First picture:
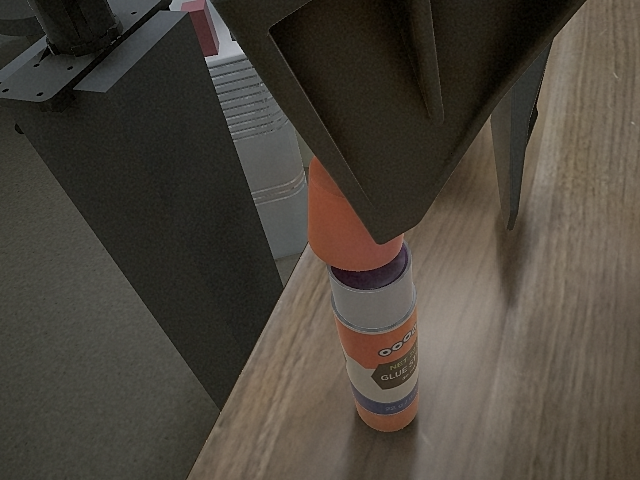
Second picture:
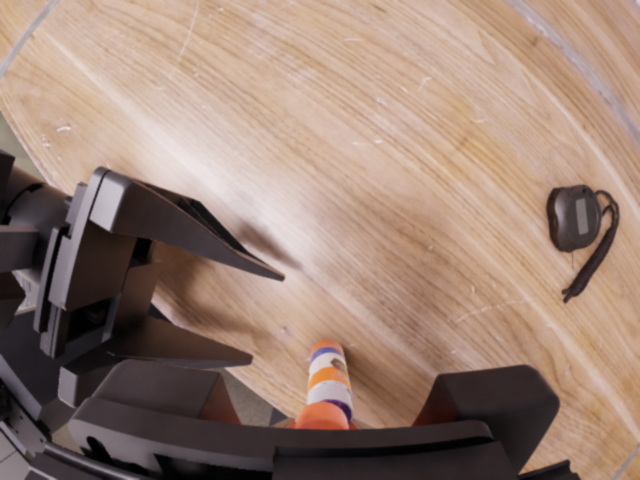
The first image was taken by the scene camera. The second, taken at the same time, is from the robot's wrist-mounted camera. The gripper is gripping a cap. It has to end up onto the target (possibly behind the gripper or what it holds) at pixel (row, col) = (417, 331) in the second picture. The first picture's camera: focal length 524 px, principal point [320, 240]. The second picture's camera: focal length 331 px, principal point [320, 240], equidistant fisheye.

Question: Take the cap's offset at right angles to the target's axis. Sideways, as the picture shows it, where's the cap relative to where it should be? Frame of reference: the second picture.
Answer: Too far left
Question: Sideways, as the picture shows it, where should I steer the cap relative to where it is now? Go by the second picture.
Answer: Further right
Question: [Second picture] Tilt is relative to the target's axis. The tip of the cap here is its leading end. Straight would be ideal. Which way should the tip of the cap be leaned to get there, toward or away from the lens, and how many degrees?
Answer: Toward the lens, 9.9°
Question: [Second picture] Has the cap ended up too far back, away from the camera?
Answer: Yes
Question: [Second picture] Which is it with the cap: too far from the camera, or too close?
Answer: Too far from the camera, 1.4 mm.
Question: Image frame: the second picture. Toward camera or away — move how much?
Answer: 1.4 mm toward the camera.
